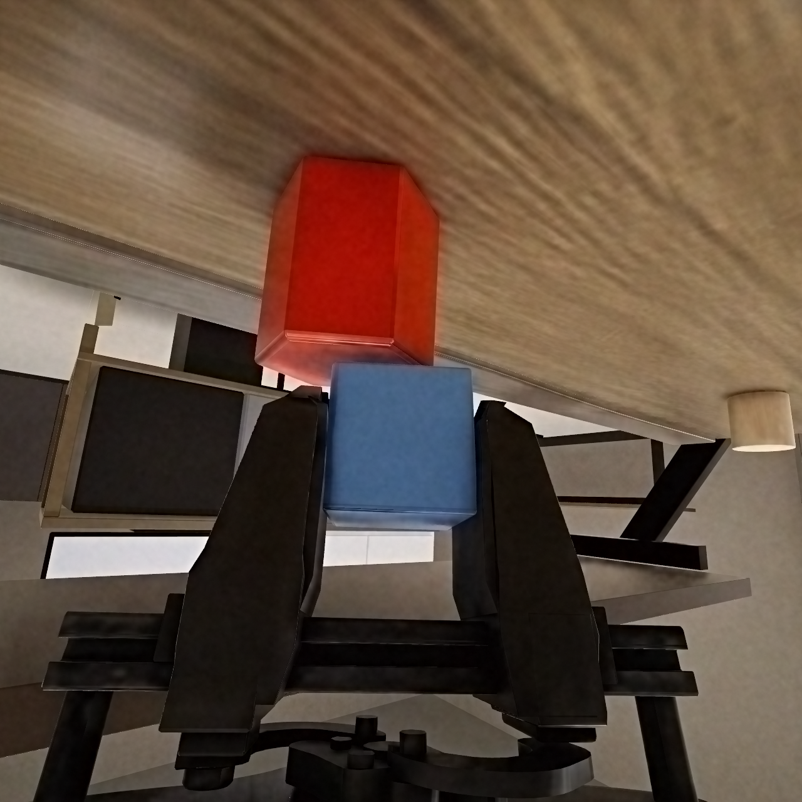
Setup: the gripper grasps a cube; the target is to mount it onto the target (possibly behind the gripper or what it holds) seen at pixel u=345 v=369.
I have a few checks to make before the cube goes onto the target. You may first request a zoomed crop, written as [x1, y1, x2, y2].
[190, 170, 670, 650]
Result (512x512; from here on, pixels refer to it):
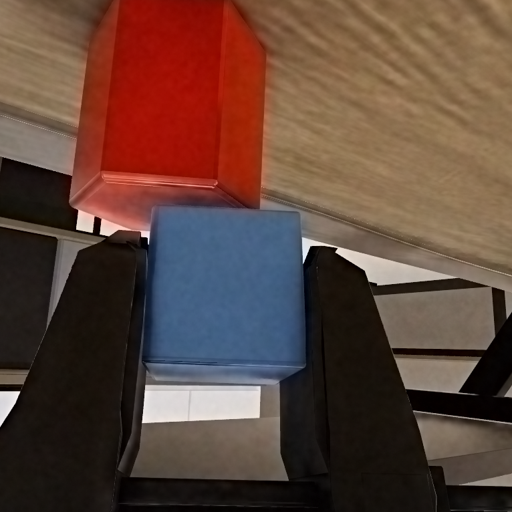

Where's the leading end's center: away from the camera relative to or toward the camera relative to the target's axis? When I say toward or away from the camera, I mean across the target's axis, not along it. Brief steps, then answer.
Leading end at (222, 236), target at (165, 213)
Gap along the axis ≈ 5.2 mm
Pushed straight on, it lands at (223, 213)
Its miss has a component of 3.9 px toward the camera
Scale that way ≈ 1.3 px/mm
Offset = 3.9 / 1.3 = 3.0 mm
Answer: Toward

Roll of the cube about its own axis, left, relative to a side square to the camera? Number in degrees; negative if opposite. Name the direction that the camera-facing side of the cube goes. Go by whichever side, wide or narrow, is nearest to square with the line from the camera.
-3

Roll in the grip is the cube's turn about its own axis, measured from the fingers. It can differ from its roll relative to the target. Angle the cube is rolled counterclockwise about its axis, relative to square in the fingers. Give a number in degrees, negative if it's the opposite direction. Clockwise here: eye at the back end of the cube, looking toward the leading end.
3

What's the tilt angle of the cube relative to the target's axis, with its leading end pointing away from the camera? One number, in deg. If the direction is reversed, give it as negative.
8

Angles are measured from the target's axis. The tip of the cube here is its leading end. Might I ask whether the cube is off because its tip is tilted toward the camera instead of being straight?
No

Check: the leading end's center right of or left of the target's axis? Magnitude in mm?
Right, 12.6 mm

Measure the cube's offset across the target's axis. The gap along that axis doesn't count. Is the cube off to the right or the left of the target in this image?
The right

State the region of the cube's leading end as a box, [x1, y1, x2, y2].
[151, 202, 301, 263]

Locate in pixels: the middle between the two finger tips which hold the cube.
(223, 268)

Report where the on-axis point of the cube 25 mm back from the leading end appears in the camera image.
(218, 354)

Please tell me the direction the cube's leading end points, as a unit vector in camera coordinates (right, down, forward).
[0.03, -0.93, 0.36]

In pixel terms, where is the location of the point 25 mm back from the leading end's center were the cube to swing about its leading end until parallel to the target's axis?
(216, 356)

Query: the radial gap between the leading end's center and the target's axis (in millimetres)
13.0 mm
